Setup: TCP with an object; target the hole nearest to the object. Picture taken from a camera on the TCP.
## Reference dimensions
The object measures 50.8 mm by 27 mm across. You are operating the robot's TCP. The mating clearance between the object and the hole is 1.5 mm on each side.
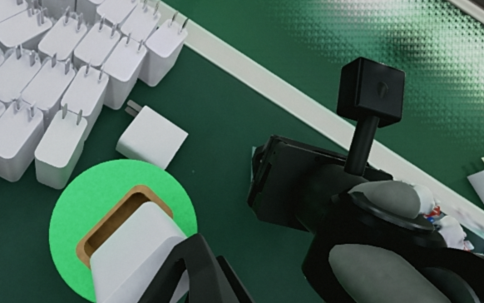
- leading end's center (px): (133, 243)
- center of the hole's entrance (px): (125, 233)
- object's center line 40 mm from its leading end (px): (149, 277)
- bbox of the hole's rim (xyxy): [79, 187, 170, 279]
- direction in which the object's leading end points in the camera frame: [-0.27, -0.18, 0.94]
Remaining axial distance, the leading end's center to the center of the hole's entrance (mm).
Can't tell exactly from nearly end-on: probably 9 to 36 mm. A look from the side would settle it.
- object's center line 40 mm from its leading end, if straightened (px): (139, 260)
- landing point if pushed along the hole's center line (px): (130, 234)
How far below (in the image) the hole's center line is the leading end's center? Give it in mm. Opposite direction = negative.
0.9
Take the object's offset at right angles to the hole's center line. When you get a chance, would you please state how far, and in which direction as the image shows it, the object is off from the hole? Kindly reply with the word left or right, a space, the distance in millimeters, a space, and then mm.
right 3.4 mm
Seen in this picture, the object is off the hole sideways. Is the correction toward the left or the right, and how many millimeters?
Toward the left, 3.4 mm
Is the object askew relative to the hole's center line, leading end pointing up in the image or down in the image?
up
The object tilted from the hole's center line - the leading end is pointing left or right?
left
